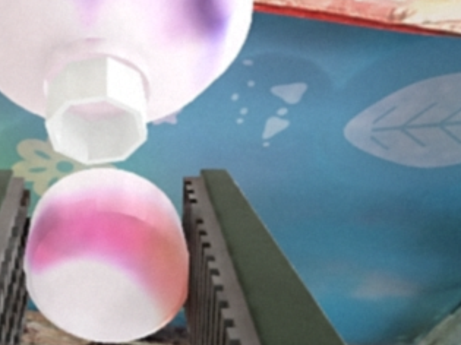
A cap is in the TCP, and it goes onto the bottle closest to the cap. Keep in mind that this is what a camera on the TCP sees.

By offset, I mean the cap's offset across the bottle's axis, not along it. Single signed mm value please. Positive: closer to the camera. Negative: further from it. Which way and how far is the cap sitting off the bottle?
9.0

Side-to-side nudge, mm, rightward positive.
-2.4 mm

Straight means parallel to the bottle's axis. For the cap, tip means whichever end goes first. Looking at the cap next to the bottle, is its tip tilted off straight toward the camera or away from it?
Its tip is tilted off away from the camera.

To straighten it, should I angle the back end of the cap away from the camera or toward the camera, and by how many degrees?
Away from the camera, 30 degrees

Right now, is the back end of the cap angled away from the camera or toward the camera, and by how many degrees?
Toward the camera, 30 degrees
